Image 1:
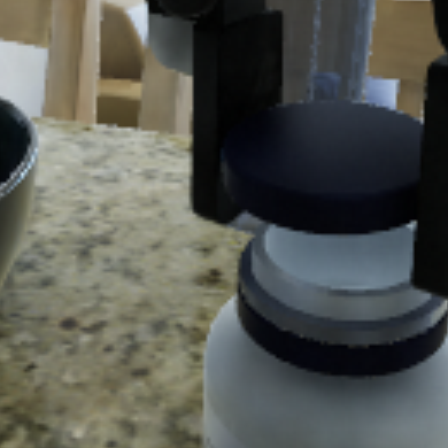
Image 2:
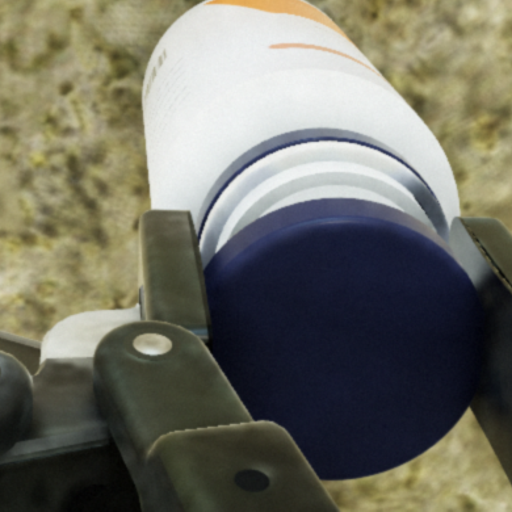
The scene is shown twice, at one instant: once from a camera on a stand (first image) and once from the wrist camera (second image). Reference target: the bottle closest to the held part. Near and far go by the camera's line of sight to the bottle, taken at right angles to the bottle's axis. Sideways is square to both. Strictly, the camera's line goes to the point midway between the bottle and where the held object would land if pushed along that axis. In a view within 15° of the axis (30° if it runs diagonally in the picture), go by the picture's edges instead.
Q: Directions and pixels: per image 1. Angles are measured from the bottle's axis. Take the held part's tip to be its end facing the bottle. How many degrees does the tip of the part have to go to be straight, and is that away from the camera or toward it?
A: 4.4°, toward the camera
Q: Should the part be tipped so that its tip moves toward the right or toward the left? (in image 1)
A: Its tip should move toward the left.
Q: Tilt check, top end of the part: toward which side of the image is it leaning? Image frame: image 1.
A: Left
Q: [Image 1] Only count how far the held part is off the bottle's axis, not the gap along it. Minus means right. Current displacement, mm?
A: 3 mm
